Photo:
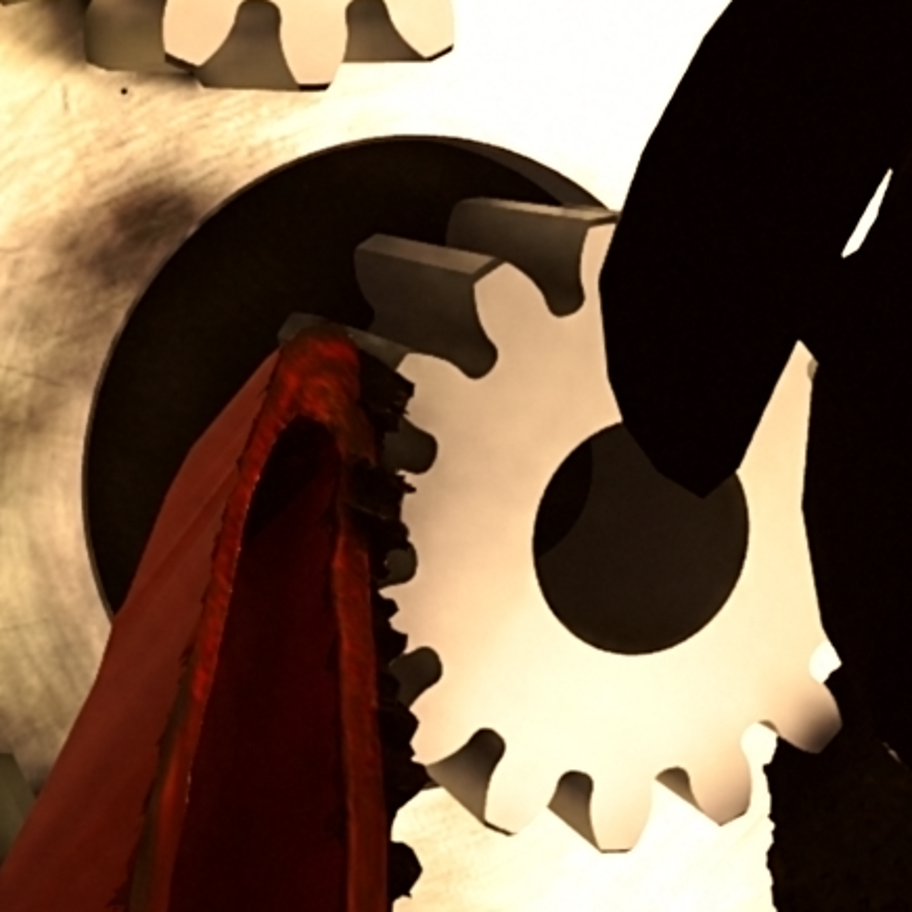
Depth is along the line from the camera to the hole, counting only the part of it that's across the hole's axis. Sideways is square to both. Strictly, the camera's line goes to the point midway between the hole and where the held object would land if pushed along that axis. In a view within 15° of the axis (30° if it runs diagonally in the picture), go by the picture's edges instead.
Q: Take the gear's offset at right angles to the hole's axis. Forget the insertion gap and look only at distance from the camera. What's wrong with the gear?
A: Too far from the camera.

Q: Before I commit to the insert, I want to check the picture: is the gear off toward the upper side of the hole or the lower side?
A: It's off toward the upper side in the picture.
